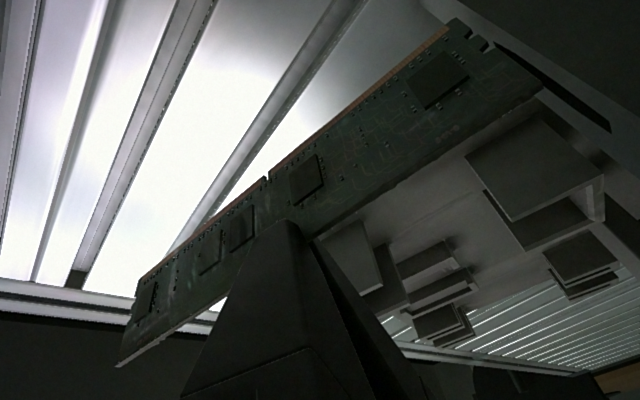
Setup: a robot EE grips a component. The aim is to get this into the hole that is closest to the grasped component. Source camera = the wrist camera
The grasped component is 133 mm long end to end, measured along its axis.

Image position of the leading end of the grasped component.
[492, 45]

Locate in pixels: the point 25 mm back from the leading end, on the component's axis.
[382, 128]

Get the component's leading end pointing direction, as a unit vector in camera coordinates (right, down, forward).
[0.75, -0.53, -0.40]

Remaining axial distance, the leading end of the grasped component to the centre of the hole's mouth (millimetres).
3 mm

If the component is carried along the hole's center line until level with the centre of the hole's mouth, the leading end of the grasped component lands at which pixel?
[505, 35]

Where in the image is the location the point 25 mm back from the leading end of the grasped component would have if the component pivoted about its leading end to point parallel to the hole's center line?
[383, 130]

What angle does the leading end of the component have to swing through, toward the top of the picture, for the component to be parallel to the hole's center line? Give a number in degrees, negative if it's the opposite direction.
+1

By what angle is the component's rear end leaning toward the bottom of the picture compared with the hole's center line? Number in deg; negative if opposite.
-1

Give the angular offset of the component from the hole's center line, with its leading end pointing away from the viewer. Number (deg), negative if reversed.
0

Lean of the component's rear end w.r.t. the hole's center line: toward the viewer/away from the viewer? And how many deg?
0 degrees
